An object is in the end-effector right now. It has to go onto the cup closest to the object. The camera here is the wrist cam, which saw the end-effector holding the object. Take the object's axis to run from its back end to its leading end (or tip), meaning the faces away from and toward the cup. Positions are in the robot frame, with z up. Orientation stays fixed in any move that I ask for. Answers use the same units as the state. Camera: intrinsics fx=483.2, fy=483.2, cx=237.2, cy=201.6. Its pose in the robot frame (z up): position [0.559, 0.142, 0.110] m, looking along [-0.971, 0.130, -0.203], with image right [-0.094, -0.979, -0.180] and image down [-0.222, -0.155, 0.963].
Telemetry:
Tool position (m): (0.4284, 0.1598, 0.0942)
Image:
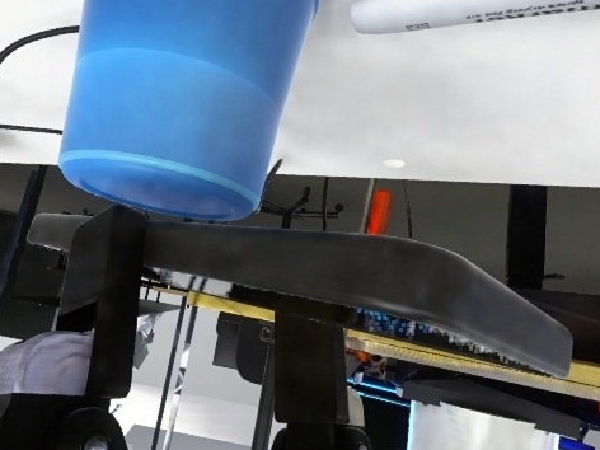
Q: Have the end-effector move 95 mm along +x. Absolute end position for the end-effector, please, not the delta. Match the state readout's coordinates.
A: (0.5234, 0.1598, 0.0942)
